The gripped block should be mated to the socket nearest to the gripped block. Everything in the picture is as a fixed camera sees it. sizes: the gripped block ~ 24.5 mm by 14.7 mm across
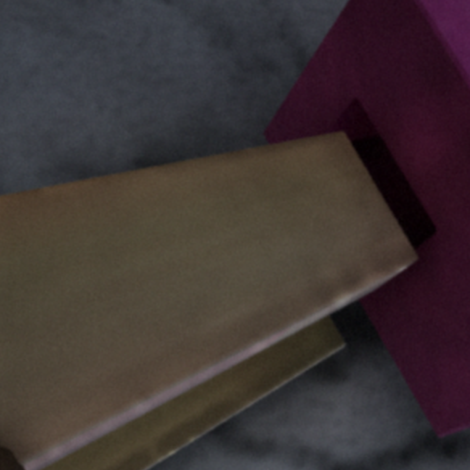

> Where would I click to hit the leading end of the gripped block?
(360, 212)
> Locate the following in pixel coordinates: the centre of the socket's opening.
(371, 187)
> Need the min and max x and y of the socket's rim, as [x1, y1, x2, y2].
[314, 95, 438, 271]
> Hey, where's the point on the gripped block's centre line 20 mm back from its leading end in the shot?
(247, 253)
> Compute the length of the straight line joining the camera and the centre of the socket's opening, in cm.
9.0 cm
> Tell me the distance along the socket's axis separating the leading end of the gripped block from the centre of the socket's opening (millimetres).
2.8 mm
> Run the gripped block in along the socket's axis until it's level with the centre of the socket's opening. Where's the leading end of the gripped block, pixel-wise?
(373, 208)
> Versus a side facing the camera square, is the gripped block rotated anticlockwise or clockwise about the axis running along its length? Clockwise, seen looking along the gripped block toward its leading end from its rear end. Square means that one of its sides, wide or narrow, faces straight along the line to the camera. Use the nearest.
anticlockwise
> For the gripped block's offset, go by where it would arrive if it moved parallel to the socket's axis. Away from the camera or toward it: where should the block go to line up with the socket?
Toward it
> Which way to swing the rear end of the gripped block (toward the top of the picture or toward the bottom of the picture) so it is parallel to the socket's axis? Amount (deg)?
up, 0.7°
